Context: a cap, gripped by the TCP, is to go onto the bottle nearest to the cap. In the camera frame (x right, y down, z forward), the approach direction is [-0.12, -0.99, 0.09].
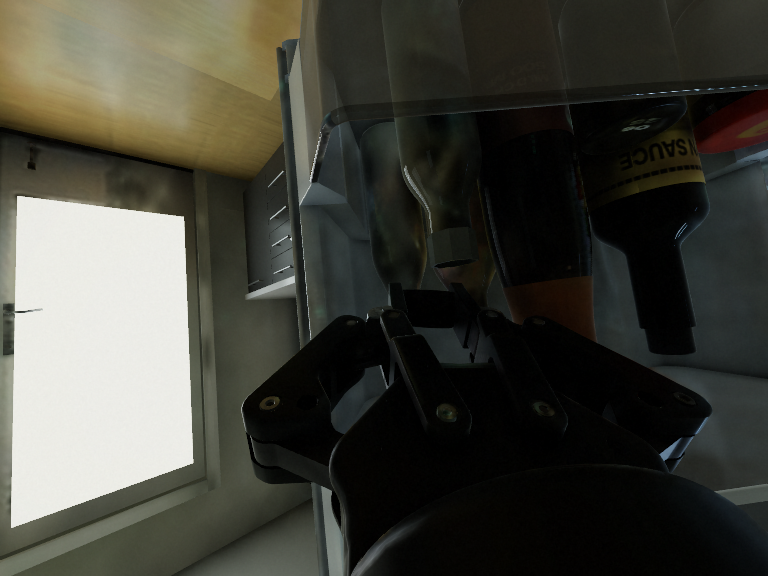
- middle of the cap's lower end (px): (427, 290)
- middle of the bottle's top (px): (454, 264)
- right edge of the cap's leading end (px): (456, 292)
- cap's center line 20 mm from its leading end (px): (426, 326)
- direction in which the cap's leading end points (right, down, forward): [0.05, -1.00, 0.04]
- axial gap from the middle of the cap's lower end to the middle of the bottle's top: 12 mm
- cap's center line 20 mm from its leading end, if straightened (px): (432, 326)
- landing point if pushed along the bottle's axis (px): (425, 270)

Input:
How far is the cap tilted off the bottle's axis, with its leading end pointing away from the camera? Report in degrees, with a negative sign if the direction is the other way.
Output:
-0.5

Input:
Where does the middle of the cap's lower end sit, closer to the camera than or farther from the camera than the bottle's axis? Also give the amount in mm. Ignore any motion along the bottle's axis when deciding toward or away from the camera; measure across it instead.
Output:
Can't tell exactly from this view: somewhere between 2 mm farther and 18 mm farther. A closer look or another angle would help.
